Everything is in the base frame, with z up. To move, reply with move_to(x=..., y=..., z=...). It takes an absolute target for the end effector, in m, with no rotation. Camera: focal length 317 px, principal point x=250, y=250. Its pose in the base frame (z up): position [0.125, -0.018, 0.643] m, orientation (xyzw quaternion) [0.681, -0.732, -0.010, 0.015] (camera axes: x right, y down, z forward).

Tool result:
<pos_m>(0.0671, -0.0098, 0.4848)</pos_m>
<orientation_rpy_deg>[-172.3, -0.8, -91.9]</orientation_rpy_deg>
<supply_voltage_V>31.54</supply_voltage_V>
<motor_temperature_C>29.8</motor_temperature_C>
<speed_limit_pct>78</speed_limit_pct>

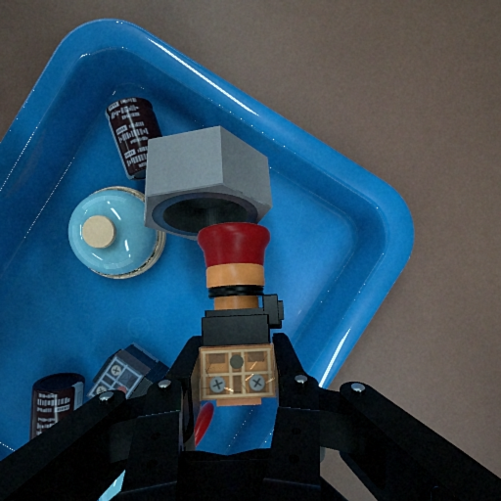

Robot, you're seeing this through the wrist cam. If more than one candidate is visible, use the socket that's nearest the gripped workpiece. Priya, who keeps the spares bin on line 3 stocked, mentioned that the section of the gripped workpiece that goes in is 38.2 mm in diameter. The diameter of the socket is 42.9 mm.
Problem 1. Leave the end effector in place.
move_to(x=0.0671, y=-0.0098, z=0.4848)
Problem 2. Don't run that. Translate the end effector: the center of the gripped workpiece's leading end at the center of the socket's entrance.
move_to(x=0.0743, y=0.0036, z=0.4897)
